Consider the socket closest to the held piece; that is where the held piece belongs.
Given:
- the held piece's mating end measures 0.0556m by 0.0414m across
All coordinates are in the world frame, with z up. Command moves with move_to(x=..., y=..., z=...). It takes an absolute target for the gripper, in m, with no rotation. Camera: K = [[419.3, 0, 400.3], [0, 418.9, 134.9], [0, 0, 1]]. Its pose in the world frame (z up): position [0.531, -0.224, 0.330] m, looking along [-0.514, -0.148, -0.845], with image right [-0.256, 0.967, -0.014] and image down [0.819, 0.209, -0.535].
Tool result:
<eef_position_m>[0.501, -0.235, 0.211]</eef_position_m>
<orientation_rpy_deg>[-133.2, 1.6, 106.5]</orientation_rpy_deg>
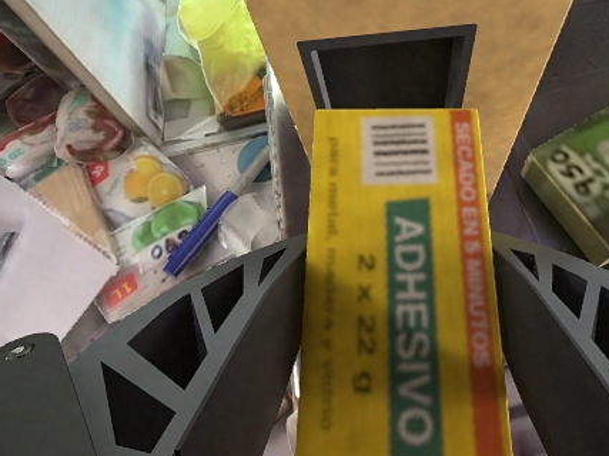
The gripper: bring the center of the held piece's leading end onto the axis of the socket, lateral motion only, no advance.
move_to(x=0.501, y=-0.234, z=0.213)
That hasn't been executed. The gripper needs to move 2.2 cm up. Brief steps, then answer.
Now at [0.501, -0.235, 0.211]
Move by [0.000, 0.000, 0.022]
x: 0.501 + 0.000 = 0.501
y: -0.235 + 0.000 = -0.235
z: 0.211 + 0.022 = 0.233
So: move_to(x=0.501, y=-0.235, z=0.233)
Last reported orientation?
[-133.2, 1.6, 106.5]
